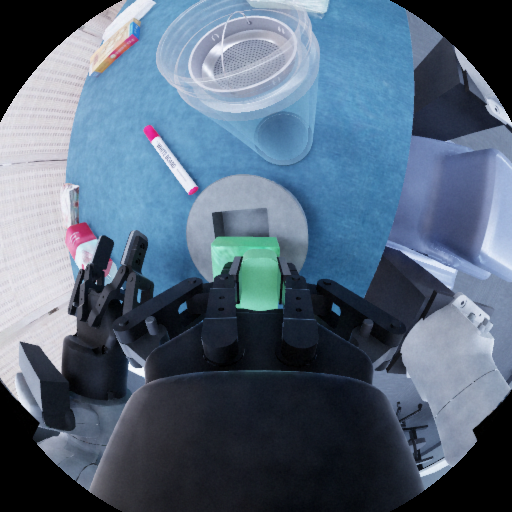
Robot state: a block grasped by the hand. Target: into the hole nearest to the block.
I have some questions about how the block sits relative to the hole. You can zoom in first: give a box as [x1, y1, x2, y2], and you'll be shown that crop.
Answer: [150, 160, 330, 340]
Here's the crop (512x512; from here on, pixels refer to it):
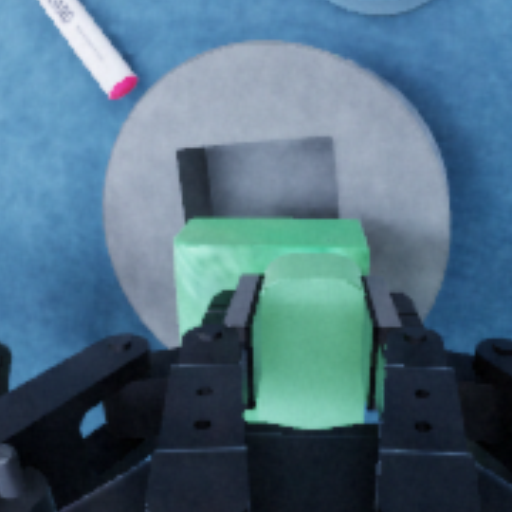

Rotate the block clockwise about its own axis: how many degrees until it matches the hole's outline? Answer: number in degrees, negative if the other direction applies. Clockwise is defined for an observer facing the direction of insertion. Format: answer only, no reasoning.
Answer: -6

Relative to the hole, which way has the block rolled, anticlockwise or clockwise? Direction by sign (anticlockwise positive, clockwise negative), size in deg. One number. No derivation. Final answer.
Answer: -6

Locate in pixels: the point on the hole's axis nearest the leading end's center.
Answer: (249, 237)

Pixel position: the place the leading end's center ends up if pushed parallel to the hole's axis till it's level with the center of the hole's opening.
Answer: (284, 293)

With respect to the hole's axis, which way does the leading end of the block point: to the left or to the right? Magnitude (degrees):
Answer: 13 degrees left

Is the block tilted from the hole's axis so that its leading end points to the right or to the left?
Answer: left

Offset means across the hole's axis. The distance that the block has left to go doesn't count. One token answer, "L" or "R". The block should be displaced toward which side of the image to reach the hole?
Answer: L

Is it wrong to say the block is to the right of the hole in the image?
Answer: No

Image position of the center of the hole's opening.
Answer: (259, 229)

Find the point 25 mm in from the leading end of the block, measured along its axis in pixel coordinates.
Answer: (270, 332)

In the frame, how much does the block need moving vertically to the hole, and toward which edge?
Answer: 24.4 mm, toward the top edge

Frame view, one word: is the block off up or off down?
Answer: down

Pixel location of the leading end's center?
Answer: (275, 304)

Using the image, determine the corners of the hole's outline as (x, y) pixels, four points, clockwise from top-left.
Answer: (175, 149), (333, 135), (346, 313), (198, 311)
